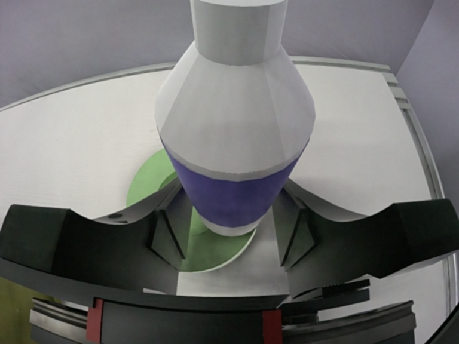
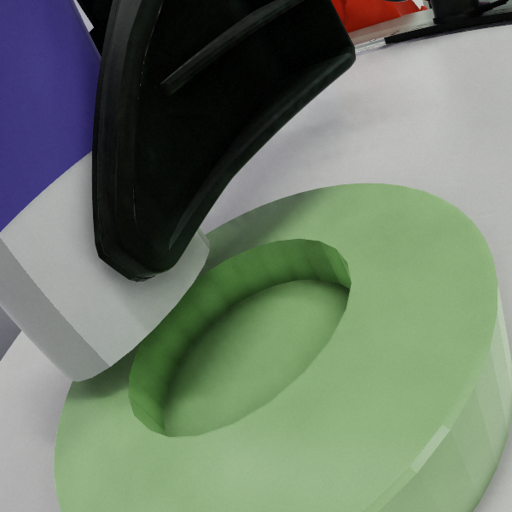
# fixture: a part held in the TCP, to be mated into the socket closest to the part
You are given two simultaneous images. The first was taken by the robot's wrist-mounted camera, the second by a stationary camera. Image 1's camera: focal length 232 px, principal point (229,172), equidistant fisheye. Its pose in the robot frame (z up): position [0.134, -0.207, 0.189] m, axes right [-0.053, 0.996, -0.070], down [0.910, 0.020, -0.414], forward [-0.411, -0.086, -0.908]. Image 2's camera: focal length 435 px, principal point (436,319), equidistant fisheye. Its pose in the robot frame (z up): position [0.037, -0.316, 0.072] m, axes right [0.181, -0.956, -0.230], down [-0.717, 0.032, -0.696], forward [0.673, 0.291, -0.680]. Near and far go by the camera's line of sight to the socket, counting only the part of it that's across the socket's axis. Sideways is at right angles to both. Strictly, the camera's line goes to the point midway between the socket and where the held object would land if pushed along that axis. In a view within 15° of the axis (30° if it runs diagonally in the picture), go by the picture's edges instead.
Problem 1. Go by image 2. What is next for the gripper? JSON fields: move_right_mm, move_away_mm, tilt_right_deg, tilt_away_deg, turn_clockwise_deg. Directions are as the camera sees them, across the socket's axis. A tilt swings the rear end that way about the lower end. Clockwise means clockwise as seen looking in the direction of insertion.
{"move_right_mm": 14.8, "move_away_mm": -28.9, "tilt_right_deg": 2, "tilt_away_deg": -4, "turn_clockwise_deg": 0}
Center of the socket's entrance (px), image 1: (189,199)
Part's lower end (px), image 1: (231,201)
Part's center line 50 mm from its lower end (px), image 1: (232,172)
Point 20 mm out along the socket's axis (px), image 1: (182,190)
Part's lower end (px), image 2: (131,301)
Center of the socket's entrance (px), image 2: (228,321)
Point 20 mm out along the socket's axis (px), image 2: (175,244)
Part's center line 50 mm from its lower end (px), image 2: (15,136)
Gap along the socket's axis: 6 mm
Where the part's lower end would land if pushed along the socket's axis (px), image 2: (145,319)
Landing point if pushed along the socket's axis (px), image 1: (231,204)
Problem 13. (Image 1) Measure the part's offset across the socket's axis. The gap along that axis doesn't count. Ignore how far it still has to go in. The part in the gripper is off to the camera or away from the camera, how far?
To the camera, 18 mm.
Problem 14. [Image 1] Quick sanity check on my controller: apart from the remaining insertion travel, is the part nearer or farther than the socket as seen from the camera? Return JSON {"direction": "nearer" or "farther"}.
{"direction": "nearer"}
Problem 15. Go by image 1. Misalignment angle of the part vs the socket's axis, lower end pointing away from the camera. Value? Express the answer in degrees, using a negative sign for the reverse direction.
2
